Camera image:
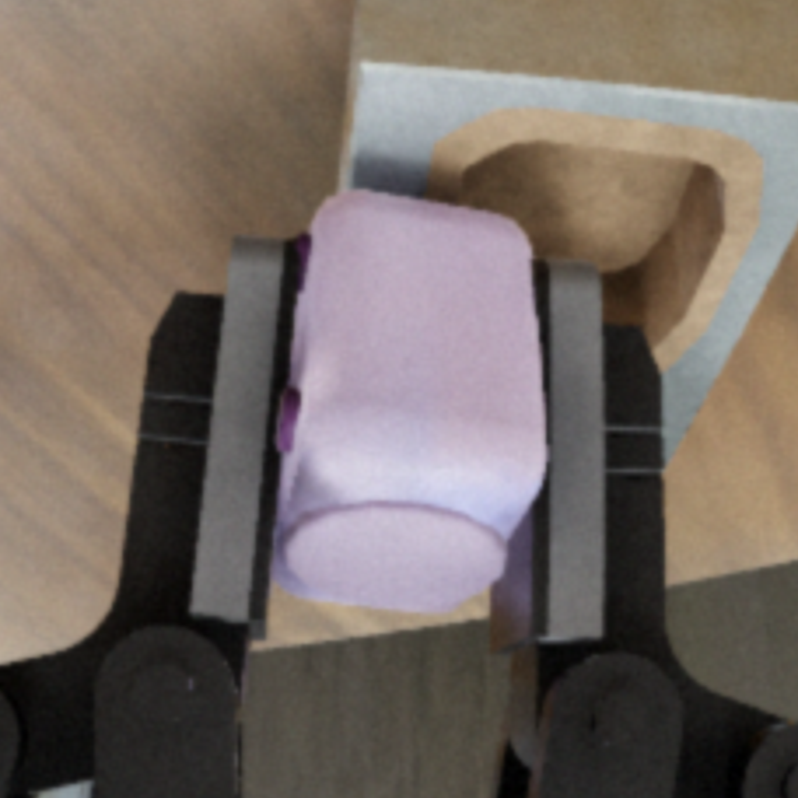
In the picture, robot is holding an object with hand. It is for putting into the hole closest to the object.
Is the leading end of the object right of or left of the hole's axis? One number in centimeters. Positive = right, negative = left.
-1.97
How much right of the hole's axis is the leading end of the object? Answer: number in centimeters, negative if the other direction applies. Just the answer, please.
-1.97
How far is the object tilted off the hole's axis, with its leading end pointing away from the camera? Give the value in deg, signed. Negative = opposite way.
1
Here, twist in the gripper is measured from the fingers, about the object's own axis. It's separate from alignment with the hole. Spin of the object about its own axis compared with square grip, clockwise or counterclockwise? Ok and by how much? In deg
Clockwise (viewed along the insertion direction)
6° clockwise
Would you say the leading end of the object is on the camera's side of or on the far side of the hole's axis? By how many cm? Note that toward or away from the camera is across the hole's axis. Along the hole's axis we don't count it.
0.51 cm to the camera's side
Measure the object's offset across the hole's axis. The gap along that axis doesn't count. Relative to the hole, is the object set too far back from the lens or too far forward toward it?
Too far forward toward the lens, 5.1 mm.
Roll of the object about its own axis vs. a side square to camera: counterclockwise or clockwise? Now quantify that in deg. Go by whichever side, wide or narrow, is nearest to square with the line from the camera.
11° clockwise
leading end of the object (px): (399, 282)
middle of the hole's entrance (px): (577, 266)
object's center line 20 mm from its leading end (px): (397, 441)
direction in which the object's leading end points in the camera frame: [0.07, -0.77, 0.63]
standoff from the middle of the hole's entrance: 0.51 cm
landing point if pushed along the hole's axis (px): (400, 244)
